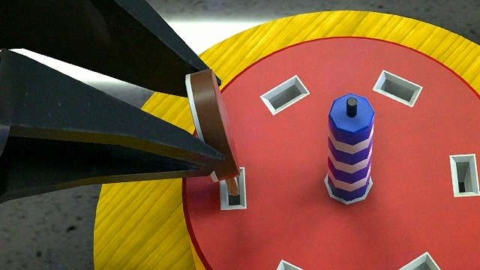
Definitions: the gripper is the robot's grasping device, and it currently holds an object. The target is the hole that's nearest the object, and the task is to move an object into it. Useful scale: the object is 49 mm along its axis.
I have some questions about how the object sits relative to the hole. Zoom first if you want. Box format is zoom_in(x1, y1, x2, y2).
zoom_in(170, 100, 290, 220)
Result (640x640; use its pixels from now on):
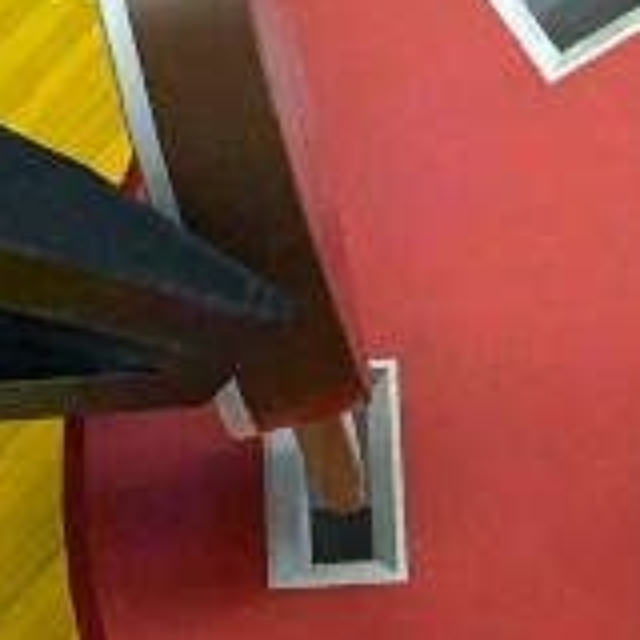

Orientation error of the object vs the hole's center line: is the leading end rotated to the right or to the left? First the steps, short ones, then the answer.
Leading end at [340, 463]
30 mm back along its center line: [234, 155]
If it were straight, that would be at [315, 254]
The difference has a component of 68.2 px to the left
At about 18.29 px/mm, that's 68.2 / 18.29 = 3.7 mm
Its rear end leans asin(3.7 / 30) = 7° that way, so its leading end points to the right
Answer: right

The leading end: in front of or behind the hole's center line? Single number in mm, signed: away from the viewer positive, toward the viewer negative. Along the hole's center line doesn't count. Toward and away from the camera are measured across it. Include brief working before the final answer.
Leading end at [340, 463], hole at [333, 473]
Gap along the axis ≈ 2.7 mm
Pushed straight in, it lands at [342, 481]
Its miss has a component of 9.2 px toward the viewer
Scale that way ≈ 15.88 px/mm
Offset = 9.2 / 15.88 = 0.6 mm
Answer: -0.6

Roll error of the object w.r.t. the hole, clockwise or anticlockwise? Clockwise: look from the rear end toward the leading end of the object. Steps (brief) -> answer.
Across its leading end, its midline runs from [324, 468] to [357, 459]
Matched to the hole, that would run from [323, 466] to [357, 461]
So it's rolled about 8° anticlockwise
Answer: anticlockwise

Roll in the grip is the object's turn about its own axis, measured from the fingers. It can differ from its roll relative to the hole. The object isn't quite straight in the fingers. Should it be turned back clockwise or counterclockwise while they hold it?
It should be turned back clockwise, 11 degrees.

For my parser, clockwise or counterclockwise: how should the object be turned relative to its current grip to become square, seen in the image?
clockwise

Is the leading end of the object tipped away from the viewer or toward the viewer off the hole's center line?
toward
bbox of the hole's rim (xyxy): [278, 376, 387, 570]
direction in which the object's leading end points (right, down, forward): [0.19, 0.59, 0.78]
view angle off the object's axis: 37 degrees
